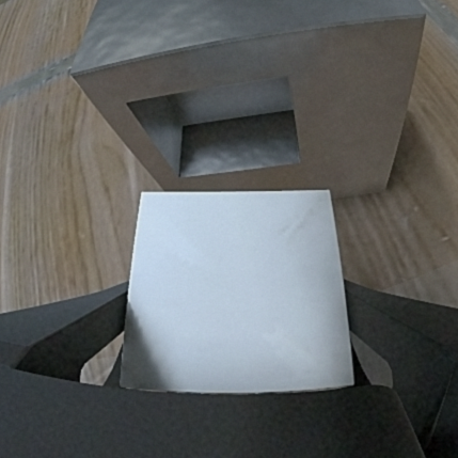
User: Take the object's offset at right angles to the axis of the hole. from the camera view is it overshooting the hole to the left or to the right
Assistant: to the right
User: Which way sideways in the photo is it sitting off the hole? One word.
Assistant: right
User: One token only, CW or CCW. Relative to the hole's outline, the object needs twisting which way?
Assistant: CCW
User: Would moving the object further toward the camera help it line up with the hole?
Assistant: Yes
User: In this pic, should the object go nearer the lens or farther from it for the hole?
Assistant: Nearer
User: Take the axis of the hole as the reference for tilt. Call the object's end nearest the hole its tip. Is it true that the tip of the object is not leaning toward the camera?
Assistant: Yes
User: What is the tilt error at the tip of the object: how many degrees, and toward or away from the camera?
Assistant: 5.8° away from the camera
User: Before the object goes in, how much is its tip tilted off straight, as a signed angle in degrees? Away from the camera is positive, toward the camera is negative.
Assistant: +5.8°
